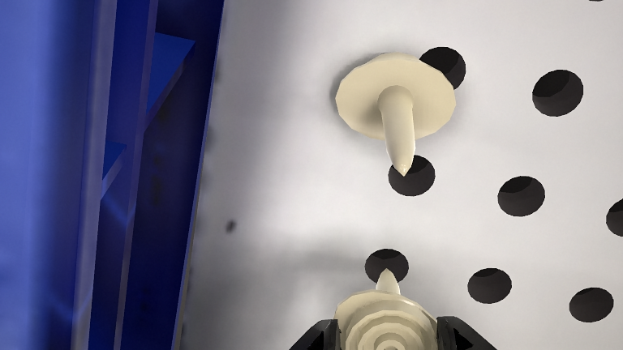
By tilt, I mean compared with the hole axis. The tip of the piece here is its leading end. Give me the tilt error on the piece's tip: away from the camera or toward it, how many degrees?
Away from the camera, 11°

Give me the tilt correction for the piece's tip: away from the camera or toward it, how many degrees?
Toward the camera, 11°
